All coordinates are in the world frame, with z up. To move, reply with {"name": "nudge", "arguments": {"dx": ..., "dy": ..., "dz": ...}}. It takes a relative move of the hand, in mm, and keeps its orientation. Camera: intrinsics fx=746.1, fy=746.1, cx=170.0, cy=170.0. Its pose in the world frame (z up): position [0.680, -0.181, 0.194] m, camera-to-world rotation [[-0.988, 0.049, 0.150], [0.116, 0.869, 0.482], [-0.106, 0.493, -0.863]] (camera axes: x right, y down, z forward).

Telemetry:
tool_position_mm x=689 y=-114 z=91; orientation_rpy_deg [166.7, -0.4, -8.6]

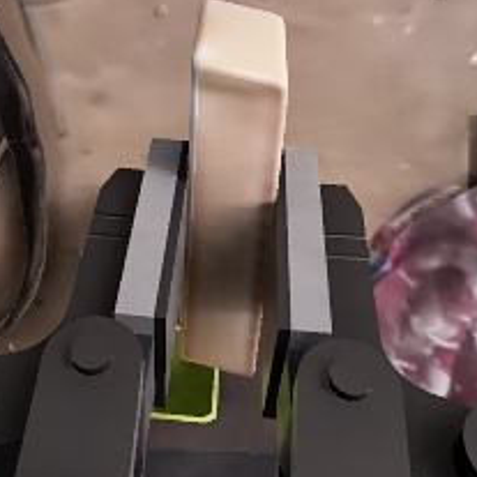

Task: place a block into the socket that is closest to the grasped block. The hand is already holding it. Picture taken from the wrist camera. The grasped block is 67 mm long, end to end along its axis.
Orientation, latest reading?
[166.7, -0.4, -8.6]
